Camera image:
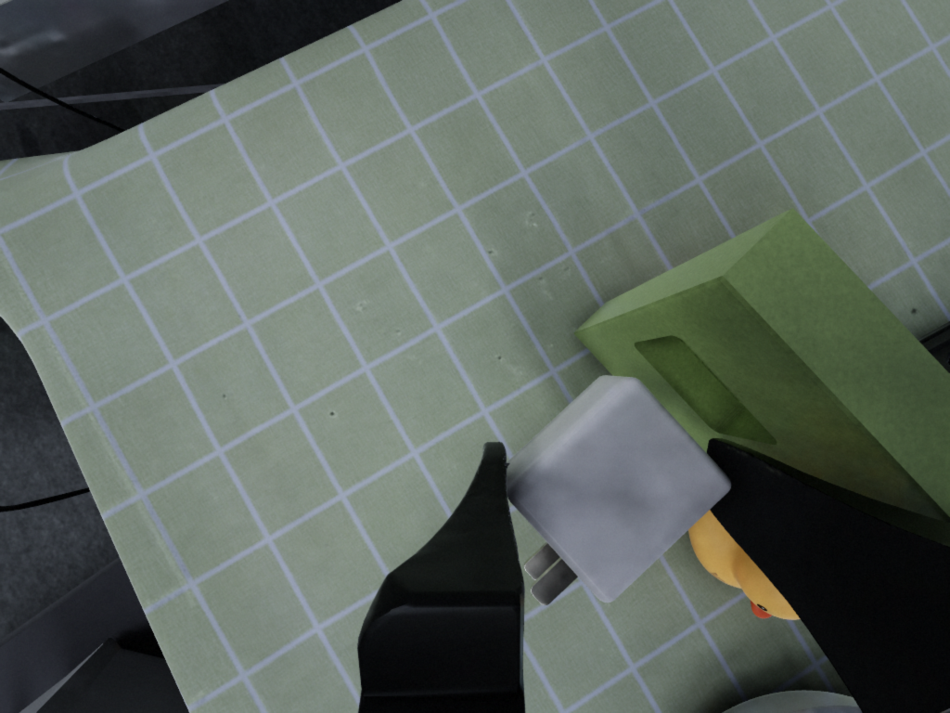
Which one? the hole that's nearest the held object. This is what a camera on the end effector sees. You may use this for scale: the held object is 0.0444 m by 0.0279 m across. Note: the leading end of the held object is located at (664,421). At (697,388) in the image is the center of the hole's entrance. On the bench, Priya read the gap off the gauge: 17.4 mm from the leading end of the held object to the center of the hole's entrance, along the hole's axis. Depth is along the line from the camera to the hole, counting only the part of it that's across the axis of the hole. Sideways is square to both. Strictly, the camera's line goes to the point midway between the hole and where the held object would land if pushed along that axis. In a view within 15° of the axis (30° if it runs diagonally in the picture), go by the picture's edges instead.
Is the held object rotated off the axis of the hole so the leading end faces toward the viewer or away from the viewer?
Toward
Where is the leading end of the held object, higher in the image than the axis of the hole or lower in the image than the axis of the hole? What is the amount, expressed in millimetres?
0.0 mm
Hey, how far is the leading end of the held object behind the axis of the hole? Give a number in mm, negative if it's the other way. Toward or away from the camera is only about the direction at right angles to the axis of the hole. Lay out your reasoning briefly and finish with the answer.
Leading end at (664,421), hole at (697,388)
Gap along the axis ≈ 17.4 mm
Pushed straight in, it lands at (701,385)
Its miss has a component of 5.1 px toward the viewer
Scale that way ≈ 1.25 px/mm
Offset = 5.1 / 1.25 = 4.1 mm
Answer: -4.1
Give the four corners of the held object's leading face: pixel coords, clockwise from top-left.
(604,372), (638,374), (738,483), (684,460)
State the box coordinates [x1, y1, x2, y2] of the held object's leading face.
[604, 372, 738, 483]
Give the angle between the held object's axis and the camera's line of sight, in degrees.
75
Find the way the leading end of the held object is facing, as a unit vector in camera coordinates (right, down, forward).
[0.74, -0.67, 0.03]
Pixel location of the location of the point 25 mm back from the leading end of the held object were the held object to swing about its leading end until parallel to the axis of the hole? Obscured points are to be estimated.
(610,475)
